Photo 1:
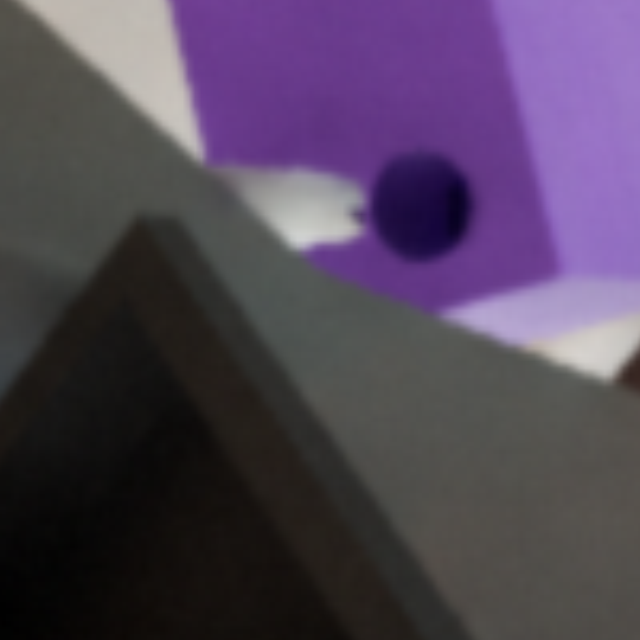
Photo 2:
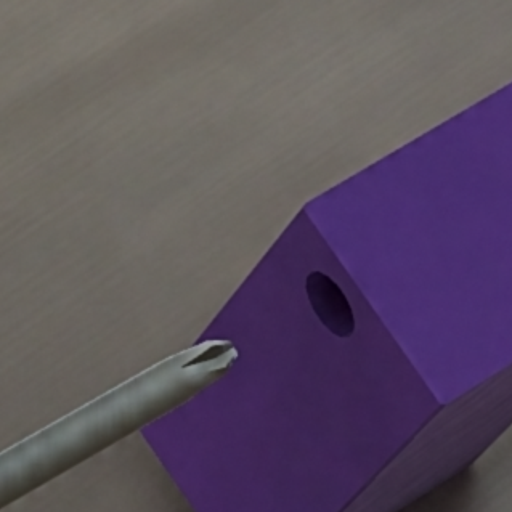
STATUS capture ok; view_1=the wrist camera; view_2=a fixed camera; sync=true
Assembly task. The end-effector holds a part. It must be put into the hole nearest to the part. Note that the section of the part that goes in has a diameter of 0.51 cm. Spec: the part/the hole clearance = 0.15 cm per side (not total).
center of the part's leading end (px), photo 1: (355, 210)
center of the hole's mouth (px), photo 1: (420, 205)
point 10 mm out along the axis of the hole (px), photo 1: (357, 201)
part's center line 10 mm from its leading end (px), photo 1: (289, 207)
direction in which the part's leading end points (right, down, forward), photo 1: [0.55, 0.10, 0.83]
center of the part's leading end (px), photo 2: (233, 347)
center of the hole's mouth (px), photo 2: (329, 304)
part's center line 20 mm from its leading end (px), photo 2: (86, 431)
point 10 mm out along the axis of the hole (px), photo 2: (259, 346)
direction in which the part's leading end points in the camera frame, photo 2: [0.76, -0.44, 0.48]
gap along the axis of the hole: 13.2 mm
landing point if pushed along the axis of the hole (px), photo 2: (326, 291)
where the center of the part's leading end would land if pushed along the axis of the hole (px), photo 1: (439, 215)
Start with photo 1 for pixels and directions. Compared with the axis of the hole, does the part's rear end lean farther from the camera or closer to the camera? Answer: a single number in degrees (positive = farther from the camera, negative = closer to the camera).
-1
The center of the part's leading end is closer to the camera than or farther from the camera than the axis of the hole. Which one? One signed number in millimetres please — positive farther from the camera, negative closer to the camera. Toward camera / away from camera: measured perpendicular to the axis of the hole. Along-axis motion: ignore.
-1.5
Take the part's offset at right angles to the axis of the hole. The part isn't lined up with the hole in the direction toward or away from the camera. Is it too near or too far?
Too near
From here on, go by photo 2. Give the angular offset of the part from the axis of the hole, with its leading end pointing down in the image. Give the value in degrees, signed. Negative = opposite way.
1
